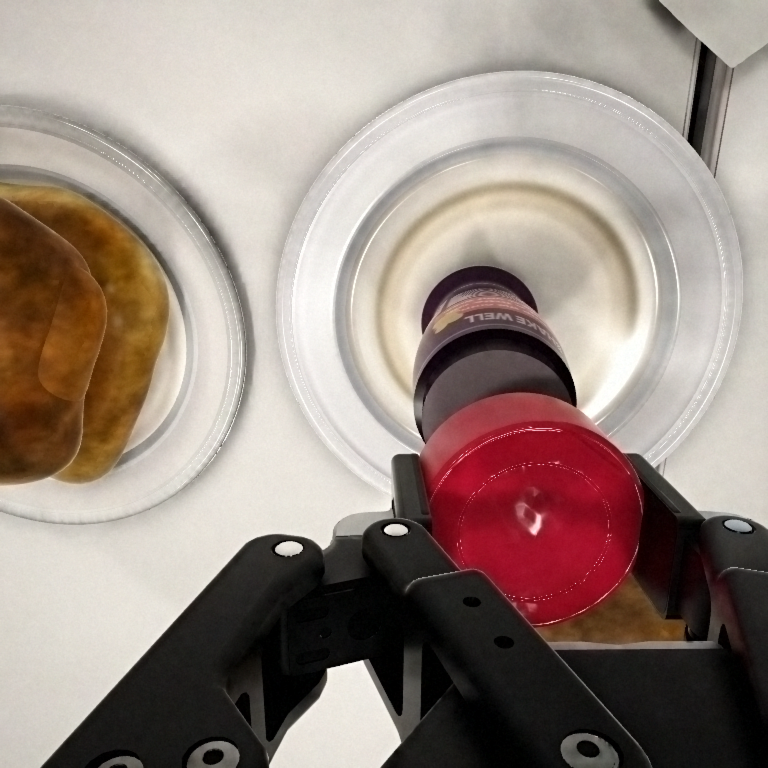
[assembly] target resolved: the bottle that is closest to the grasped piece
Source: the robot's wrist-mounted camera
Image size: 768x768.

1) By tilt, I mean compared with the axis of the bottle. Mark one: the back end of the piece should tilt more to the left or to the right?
left
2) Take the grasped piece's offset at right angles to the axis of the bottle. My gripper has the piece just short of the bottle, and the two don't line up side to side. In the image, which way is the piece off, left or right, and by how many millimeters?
Right, 1.0 mm
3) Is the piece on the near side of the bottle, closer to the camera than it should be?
No
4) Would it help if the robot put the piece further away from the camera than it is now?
No
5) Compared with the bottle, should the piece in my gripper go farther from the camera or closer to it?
It should go closer to the camera.
